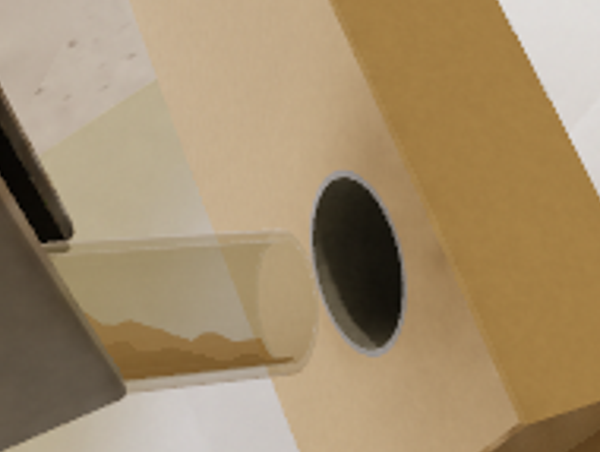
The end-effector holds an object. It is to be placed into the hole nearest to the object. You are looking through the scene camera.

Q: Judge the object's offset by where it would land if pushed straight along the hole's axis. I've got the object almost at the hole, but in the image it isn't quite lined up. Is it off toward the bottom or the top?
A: bottom
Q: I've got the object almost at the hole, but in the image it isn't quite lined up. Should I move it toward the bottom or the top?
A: top
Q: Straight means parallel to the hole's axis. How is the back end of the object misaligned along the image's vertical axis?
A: Tilted up
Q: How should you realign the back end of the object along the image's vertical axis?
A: Tilt it down
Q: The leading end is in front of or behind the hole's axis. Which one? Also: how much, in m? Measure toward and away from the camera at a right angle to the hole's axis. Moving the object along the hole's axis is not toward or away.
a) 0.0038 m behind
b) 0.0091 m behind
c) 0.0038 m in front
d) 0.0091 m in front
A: b
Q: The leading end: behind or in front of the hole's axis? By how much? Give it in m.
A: Behind, 0.0091 m
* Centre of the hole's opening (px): (355, 264)
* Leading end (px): (285, 302)
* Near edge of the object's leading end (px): (319, 295)
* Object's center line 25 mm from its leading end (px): (104, 317)
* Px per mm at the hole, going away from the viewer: 3.8
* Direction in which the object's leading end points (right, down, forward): [0.85, -0.09, 0.53]
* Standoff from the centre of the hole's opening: 0.0064 m
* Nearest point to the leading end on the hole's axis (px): (310, 273)
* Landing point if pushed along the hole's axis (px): (328, 292)
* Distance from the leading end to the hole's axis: 0.0096 m
